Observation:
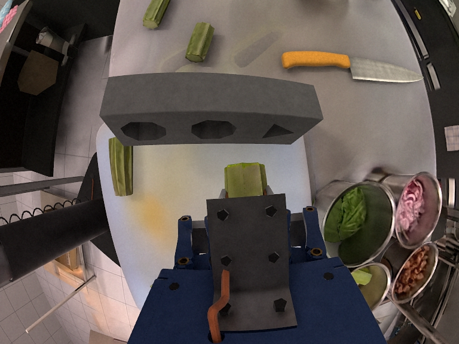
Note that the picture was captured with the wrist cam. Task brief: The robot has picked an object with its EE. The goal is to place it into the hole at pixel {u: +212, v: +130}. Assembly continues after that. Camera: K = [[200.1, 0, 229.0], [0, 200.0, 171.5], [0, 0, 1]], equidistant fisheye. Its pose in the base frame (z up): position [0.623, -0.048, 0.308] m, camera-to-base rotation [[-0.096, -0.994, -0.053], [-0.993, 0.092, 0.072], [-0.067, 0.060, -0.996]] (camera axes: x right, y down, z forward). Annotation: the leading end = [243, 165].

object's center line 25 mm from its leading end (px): [245, 192]
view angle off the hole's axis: 65 degrees
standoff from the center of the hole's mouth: 3.6 cm
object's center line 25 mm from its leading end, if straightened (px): [245, 192]

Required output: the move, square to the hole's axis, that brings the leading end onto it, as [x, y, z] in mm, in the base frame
[2.2, 26.1, 7.8]

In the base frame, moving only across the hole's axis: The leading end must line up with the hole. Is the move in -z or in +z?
+z

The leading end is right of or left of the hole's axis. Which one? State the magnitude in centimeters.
right, 2.7 cm

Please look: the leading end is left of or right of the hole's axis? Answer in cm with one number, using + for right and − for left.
2.7

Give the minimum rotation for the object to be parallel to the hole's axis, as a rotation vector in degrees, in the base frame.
[0, 5, 1]

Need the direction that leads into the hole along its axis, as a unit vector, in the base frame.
[0.96, 0.00, -0.27]

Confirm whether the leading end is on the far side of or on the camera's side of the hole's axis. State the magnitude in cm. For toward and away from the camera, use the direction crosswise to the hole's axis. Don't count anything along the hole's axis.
Can't tell exactly from this view: somewhere between 0.2 cm to the far side and 1.2 cm to the far side. I'd look again from closer, or from another side.

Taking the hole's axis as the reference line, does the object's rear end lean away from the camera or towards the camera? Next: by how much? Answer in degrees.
away, 5 degrees

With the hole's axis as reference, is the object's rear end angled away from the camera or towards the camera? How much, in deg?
away, 5 degrees

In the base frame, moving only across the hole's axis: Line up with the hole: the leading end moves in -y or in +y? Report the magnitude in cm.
+y, 2.6 cm
